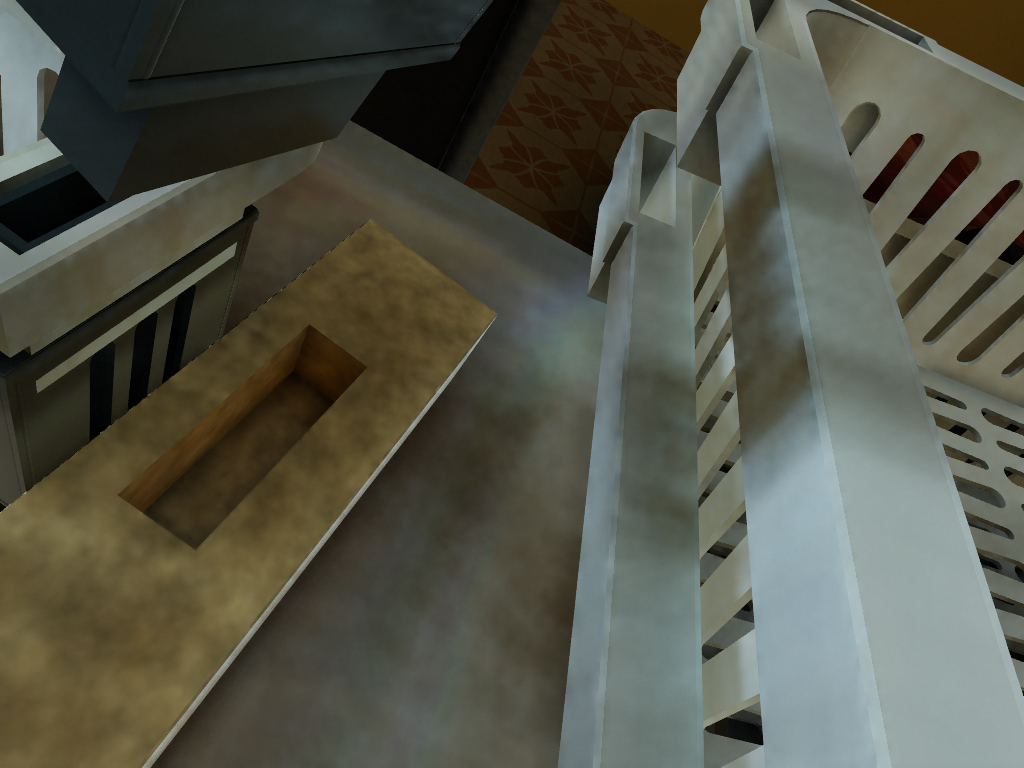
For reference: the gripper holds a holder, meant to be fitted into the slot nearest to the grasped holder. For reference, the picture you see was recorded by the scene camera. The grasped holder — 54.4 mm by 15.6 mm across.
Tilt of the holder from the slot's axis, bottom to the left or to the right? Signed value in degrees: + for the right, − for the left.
-16
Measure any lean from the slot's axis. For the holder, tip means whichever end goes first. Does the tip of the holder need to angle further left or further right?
Further right
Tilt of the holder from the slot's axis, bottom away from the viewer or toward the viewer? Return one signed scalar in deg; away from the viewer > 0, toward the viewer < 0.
-1
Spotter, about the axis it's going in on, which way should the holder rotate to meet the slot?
Counterclockwise
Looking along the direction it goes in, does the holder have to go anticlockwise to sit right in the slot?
Yes
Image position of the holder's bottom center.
(218, 134)
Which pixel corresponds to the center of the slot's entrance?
(260, 422)
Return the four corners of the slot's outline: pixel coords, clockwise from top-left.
(117, 495), (309, 324), (367, 367), (195, 550)
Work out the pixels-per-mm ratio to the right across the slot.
5.1
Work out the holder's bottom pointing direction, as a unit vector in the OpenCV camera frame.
[-0.66, 0.46, 0.59]
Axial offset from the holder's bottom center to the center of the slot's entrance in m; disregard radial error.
0.069 m
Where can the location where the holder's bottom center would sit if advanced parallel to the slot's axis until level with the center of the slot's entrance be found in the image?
(183, 409)
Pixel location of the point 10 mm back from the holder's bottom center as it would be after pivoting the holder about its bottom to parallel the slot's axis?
(227, 62)
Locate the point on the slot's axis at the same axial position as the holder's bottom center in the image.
(338, 173)
